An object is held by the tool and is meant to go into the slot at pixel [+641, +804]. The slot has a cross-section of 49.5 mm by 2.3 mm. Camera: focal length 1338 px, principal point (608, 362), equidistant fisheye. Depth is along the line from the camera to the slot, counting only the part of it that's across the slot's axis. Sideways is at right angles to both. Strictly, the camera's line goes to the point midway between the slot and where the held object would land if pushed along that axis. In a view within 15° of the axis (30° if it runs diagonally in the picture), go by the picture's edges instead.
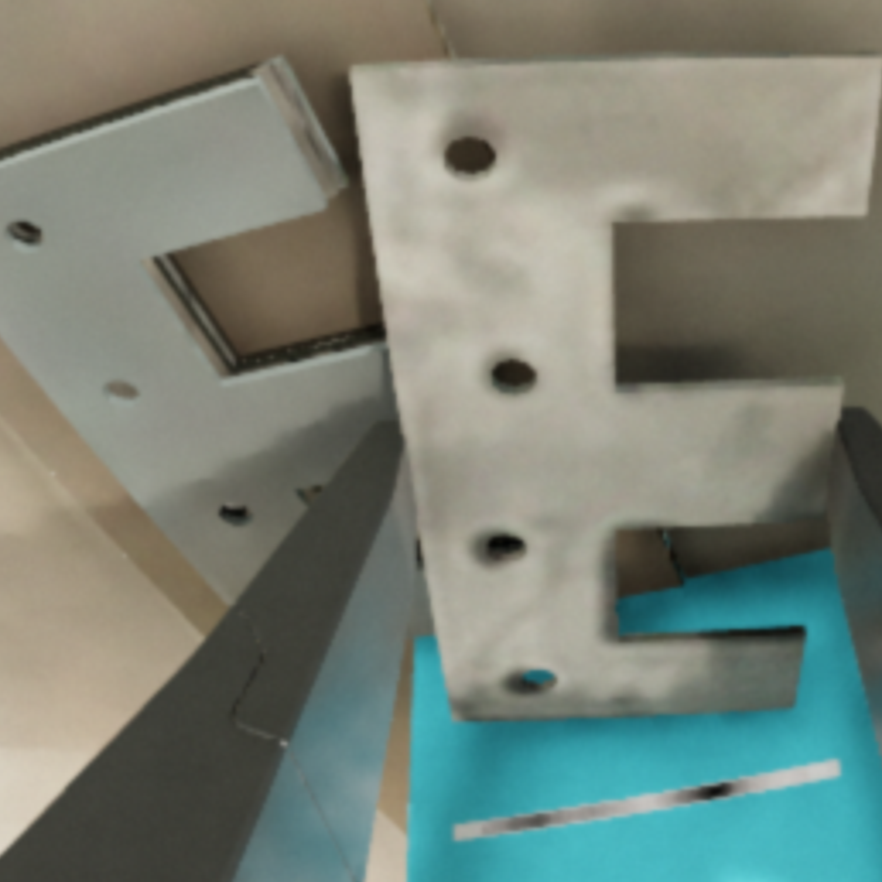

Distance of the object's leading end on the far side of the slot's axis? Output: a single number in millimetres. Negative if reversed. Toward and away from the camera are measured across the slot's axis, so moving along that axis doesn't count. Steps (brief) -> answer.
Leading end at (623, 713), slot at (641, 804)
Gap along the axis ≈ 11.2 mm
Pushed straight in, it lands at (644, 746)
Its miss has a component of 47.1 px farther from the camera
Scale that way ≈ 5.9 px/mm
Offset = 47.1 / 5.9 = 8.0 mm
Answer: 8.0

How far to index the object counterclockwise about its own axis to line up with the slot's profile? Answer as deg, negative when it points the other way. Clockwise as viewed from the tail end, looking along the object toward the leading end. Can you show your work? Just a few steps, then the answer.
Across its leading end, its midline runs from (452, 718) to (793, 704)
Matched to the slot, that would run from (452, 717) to (793, 705)
So it's rolled about 0°
Answer: 0

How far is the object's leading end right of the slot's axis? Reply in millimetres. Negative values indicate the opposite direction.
5.0

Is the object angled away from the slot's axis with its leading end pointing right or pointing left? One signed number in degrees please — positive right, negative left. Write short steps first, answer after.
Leading end at (623, 713)
50 mm back along its center line: (622, 466)
If it were straight, that would be at (503, 513)
The difference has a component of 126.0 px right
At about 8.8 px/mm, that's 126.0 / 8.8 = 14.3 mm
Its tail end leans asin(14.3 / 50) = 17° that way, so its leading end points left
Answer: -17
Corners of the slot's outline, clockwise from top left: (481, 822), (807, 766), (809, 780), (481, 835)
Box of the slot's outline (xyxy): [481, 766, 809, 835]
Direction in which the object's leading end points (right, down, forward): [0.01, 0.76, 0.65]
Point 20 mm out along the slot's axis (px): (601, 746)
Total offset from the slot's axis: 9.4 mm
